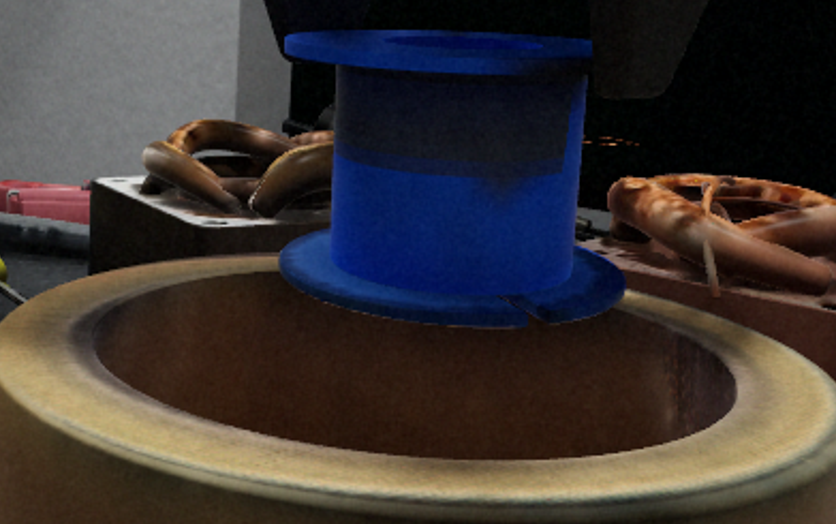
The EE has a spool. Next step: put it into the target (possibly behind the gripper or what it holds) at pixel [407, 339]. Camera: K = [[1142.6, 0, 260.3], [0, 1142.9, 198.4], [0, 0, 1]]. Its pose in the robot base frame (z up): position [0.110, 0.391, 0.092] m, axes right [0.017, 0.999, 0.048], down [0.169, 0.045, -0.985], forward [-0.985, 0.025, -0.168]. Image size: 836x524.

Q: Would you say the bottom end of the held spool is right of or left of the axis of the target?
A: Right
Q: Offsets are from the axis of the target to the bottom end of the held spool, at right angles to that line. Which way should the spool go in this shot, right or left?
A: It should go left.
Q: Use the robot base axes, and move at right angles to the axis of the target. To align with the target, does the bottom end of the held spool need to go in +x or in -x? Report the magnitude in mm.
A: +x, 22.9 mm
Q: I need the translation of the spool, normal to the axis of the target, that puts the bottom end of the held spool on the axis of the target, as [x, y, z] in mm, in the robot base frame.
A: [22.9, -9.2, 0.0]
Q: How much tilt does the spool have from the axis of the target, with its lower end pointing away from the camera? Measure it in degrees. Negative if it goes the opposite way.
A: 3
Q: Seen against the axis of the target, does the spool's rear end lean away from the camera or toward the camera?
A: Toward
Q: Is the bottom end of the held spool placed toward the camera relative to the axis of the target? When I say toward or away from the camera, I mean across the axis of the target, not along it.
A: No
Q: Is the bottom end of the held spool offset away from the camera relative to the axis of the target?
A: Yes
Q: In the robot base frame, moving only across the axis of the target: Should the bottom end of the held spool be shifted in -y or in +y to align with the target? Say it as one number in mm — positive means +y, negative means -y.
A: -9.2
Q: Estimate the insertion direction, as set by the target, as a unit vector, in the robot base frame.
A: [0.00, 0.00, -1.00]
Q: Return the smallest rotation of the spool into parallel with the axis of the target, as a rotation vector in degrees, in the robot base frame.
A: [-1, -3, 0]
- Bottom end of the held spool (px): x=448, y=273
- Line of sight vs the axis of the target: 74°
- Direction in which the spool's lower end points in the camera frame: [-0.03, 0.98, 0.21]
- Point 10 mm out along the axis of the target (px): x=412, y=264
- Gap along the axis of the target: 3.6 mm
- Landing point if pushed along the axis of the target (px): x=446, y=297
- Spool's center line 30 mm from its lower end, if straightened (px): x=463, y=70
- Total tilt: 3°
